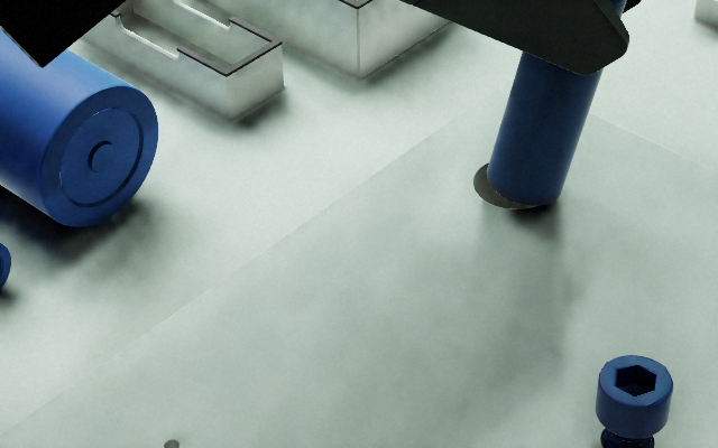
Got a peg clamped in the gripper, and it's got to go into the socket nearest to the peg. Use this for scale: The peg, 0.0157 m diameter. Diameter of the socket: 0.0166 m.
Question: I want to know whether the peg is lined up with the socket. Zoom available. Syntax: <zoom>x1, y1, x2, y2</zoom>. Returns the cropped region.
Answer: <zoom>350, 10, 620, 280</zoom>
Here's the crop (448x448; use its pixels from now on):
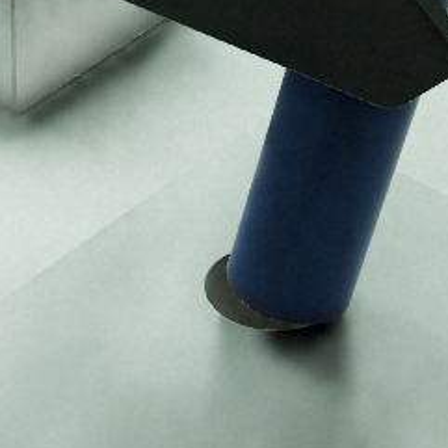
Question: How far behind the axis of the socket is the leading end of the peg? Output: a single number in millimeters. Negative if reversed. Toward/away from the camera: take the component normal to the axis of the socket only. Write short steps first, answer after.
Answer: Bottom at x=287, y=286, socket at x=272, y=286
Gap along the axis ≈ 3.3 mm
Pushed straight in, it lands at x=286, y=307
Its miss has a component of 19.5 px toward the viewer
Scale that way ≈ 5.02 px/mm
Offset = 19.5 / 5.02 = 3.9 mm
So: -3.9
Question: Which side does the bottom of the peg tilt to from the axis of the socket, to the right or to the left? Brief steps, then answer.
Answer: Bottom at x=287, y=286
20 mm back along its center line: x=329, y=155
If it were straight, that would be at x=296, y=153
The difference has a component of 32.9 px to the right
At about 8.53 px/mm, that's 32.9 / 8.53 = 3.9 mm
Its rear end leans asin(3.9 / 20) = 11° that way, so its bottom points to the left
So: left
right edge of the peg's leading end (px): x=350, y=299
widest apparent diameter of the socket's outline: 136 px
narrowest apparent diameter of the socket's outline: 83 px
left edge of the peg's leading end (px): x=225, y=272
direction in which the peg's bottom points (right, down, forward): [-0.18, 0.75, 0.63]
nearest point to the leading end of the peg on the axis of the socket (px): x=273, y=265
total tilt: 11°
